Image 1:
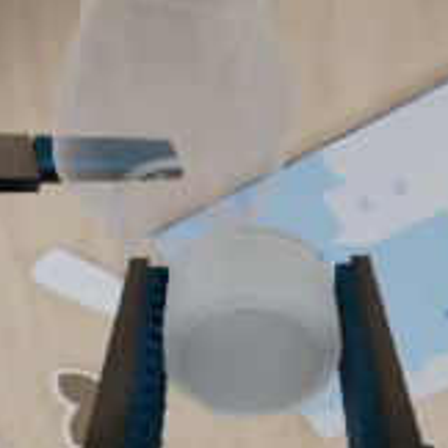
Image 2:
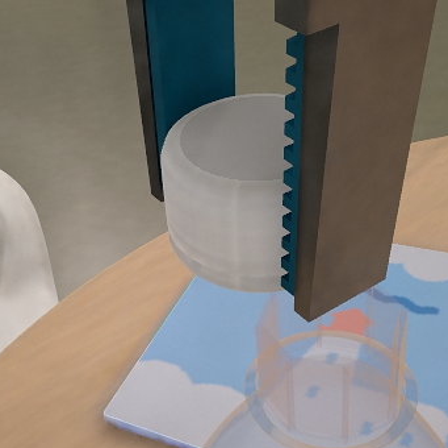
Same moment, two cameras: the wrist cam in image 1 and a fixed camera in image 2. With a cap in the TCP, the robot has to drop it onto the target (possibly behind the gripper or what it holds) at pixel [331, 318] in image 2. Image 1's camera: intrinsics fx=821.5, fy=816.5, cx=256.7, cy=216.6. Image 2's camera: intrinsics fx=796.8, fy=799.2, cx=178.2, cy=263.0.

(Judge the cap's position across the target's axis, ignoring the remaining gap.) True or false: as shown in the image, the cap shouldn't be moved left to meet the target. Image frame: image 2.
True

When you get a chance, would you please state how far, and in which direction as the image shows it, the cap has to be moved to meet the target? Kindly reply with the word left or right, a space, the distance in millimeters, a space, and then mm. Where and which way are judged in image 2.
right 12.3 mm

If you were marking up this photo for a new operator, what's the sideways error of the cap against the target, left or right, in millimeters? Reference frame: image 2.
Left, 12.3 mm

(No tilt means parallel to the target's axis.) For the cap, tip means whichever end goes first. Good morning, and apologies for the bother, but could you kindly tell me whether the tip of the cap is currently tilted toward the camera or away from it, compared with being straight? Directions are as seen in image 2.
Away

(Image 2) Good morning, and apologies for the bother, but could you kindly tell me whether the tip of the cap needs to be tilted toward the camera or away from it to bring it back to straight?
Toward

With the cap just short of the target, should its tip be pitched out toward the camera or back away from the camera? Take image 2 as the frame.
Out toward the camera

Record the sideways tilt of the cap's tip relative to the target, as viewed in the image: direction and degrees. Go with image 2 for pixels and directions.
Left, 2°

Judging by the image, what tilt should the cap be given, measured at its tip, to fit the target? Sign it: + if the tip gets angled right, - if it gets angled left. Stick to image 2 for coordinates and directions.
2°

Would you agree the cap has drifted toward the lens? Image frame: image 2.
No

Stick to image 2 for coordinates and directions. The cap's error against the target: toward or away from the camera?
Away
